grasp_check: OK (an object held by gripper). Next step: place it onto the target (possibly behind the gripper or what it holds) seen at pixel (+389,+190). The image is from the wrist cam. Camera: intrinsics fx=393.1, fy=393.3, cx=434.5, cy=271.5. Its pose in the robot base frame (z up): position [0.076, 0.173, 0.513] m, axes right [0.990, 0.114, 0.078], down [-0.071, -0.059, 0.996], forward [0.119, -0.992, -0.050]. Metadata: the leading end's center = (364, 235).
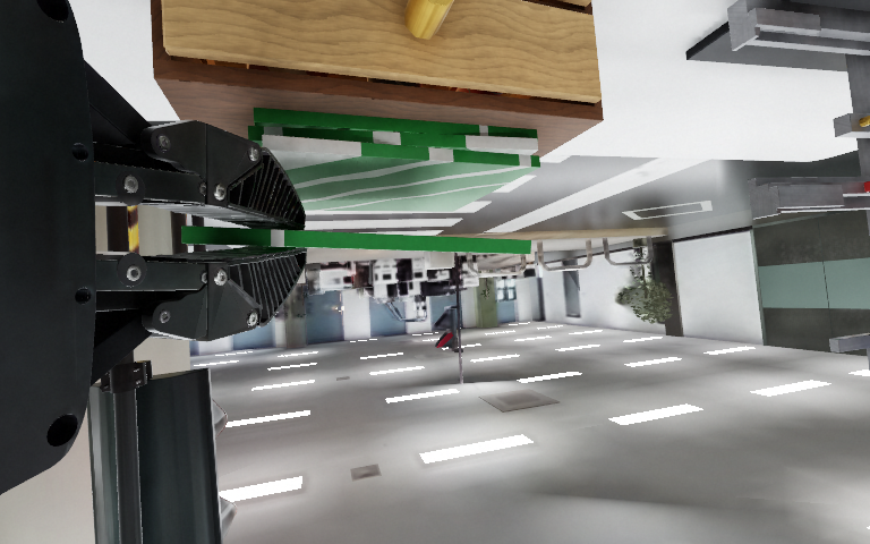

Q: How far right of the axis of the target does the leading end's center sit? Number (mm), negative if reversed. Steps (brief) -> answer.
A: Leading end at (364, 235), target at (389, 190)
Gap along the axis ≈ 32.4 mm
Pushed straight on, it lands at (360, 181)
Its miss has a component of 28.1 px left
Scale that way ≈ 1.63 px/mm
Offset = 28.1 / 1.63 = 17.2 mm
=> -17.2

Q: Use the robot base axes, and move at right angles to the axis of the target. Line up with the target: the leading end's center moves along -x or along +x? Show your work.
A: Move right ≈ 17.3 mm, along [1.00, -0.01, 0.00]
Move farther from the camera ≈ 24.7 mm, along [-0.01, -1.00, 0.00]
x: 17.3 × 1.0 + 24.7 × -0.01 = 17.1 mm
=> +x

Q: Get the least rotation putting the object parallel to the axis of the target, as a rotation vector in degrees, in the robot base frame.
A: [-7, 6, 0]

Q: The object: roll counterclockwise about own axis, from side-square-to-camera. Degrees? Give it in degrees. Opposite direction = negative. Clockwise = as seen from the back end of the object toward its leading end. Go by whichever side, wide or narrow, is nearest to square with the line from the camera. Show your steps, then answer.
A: Across its leading end, its midline runs from (221, 230) to (484, 240)
Square to the camera, that would run from (225, 230) to (488, 240)
So it's rolled about 5° clockwise
=> -5

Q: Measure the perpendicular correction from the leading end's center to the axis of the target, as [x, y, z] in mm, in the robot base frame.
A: [16.9, -25.0, 0.0]

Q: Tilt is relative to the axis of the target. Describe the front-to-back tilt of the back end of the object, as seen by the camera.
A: Leaning away from the camera

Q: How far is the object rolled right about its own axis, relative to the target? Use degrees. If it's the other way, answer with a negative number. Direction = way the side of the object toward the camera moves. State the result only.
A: -8

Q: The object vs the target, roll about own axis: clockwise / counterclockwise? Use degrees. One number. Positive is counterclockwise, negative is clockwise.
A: 8

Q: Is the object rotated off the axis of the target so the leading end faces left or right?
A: right

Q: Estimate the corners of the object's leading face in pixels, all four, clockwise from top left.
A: (181, 225), (531, 240), (454, 241), (244, 232)

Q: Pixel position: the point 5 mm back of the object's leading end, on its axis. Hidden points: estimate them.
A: (364, 244)

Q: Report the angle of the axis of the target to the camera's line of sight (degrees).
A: 75°

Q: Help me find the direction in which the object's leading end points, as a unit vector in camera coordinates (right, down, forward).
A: [0.03, -1.00, -0.06]
